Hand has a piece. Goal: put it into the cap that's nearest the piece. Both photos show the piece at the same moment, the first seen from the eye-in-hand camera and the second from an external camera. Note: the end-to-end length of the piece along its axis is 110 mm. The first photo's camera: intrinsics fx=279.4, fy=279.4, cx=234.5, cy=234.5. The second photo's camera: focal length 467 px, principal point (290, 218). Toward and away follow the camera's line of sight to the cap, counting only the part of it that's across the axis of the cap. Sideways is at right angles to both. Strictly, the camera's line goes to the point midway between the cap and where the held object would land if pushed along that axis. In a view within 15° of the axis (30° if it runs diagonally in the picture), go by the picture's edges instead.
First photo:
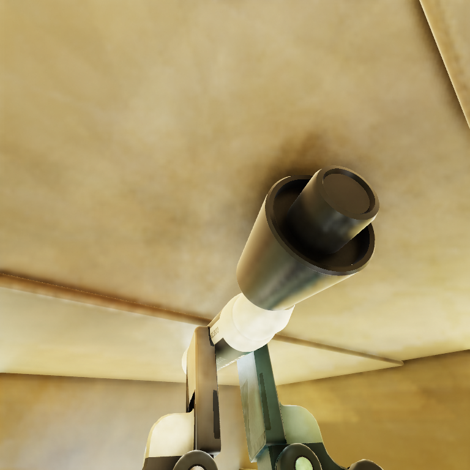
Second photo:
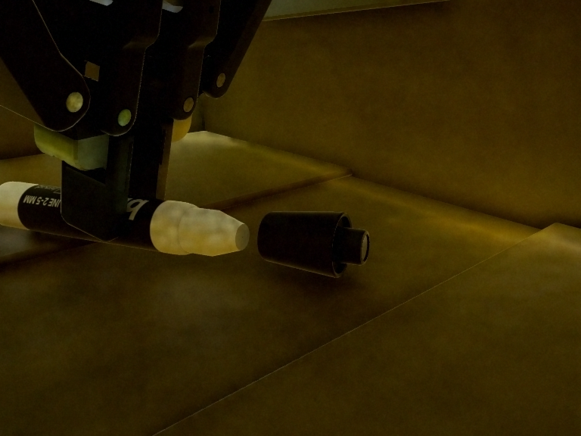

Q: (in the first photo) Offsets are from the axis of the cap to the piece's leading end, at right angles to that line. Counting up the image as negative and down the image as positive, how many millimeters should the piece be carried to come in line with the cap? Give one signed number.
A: -4.8 mm

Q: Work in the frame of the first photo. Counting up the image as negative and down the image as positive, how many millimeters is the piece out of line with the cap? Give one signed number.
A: +4.8 mm

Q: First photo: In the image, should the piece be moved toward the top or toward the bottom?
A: Top

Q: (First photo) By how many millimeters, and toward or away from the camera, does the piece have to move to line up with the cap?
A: 3.5 mm toward the camera.

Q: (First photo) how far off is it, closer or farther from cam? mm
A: farther, 3.5 mm
